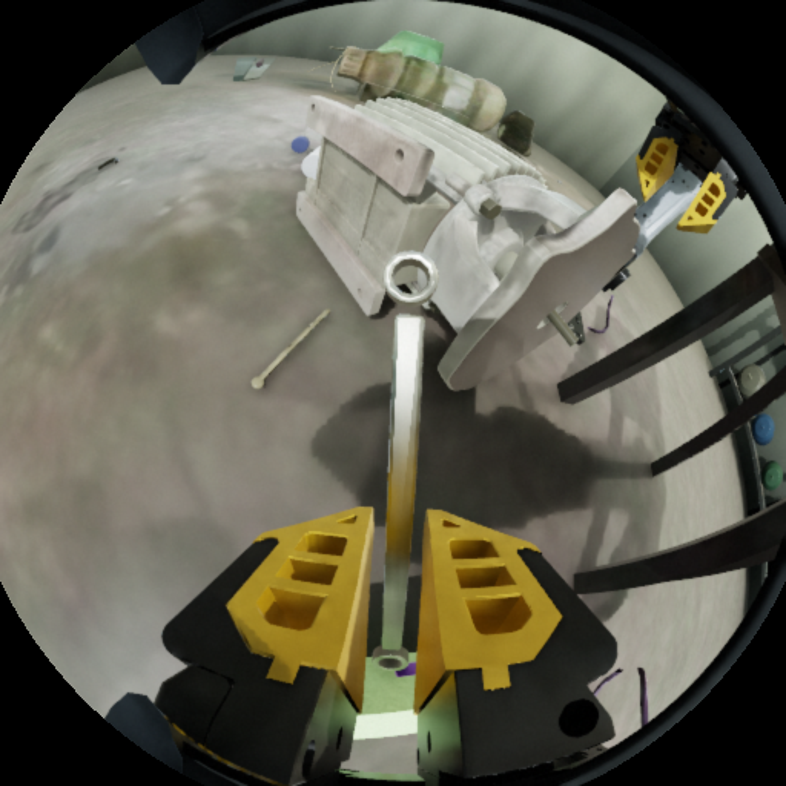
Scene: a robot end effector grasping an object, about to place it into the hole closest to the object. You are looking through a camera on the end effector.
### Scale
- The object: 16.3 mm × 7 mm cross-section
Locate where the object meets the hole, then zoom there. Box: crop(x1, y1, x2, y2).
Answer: crop(300, 580, 460, 740)
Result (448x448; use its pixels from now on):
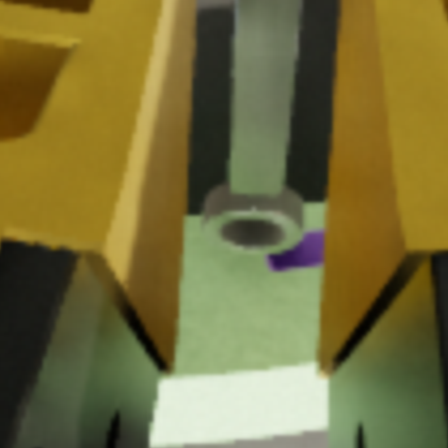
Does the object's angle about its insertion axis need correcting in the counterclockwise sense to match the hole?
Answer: Yes.
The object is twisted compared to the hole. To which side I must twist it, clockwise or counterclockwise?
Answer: Counterclockwise
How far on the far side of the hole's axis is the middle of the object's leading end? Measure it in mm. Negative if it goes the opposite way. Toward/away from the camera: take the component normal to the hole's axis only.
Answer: -6.3
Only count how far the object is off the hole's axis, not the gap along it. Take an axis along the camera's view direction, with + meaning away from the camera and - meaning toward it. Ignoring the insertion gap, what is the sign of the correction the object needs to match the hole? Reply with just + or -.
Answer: +
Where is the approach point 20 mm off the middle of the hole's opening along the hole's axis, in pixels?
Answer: [326, 193]
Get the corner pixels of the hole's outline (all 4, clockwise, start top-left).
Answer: [264, 237], [356, 225], [367, 256], [272, 270]
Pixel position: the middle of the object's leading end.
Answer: [251, 241]
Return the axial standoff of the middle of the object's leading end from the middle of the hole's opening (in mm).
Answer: 10.6
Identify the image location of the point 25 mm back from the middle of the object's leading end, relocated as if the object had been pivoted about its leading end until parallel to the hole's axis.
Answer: [259, 165]
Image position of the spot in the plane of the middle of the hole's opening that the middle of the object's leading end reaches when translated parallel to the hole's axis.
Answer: [249, 268]
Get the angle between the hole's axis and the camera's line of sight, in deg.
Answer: 30
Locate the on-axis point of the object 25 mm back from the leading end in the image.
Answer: [257, 164]
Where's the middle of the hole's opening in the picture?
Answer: [315, 248]
